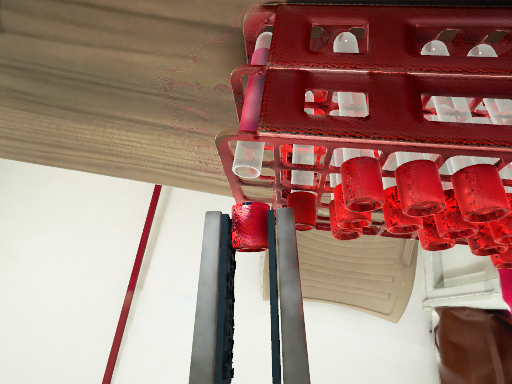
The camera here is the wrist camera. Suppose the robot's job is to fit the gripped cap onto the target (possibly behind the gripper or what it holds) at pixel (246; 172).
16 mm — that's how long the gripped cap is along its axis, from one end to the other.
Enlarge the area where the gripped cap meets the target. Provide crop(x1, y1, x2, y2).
crop(190, 150, 330, 290)
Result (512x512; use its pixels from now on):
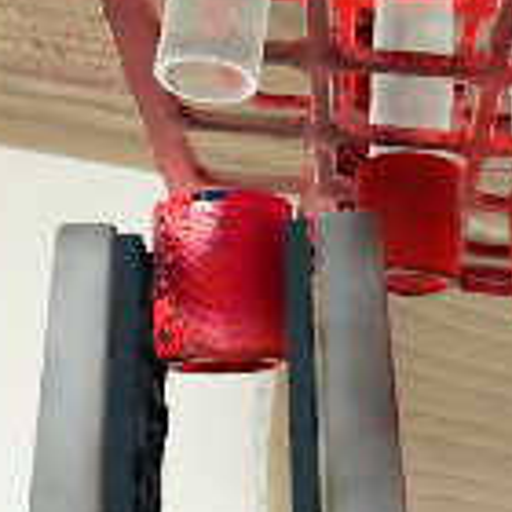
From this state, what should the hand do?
Tilt the gripped cap's tail end 9.7 deg left and 5.8 deg toward the camera, pivoting on its leading end. Shift the gripped cap 3.7 mm left. Then guide it straight on.
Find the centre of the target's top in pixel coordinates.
(205, 81)
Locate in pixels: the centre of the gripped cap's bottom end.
(222, 206)
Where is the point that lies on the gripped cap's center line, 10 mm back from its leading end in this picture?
(224, 303)
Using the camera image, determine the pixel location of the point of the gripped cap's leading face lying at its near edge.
(227, 187)
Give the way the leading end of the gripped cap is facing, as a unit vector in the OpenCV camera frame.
[-0.03, -0.96, 0.29]
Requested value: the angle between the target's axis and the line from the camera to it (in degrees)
63.6
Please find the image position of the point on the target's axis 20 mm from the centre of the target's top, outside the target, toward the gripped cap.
(177, 256)
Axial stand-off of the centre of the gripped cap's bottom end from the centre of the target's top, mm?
13.9 mm
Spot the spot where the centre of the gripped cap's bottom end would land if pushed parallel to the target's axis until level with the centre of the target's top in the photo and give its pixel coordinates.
(240, 86)
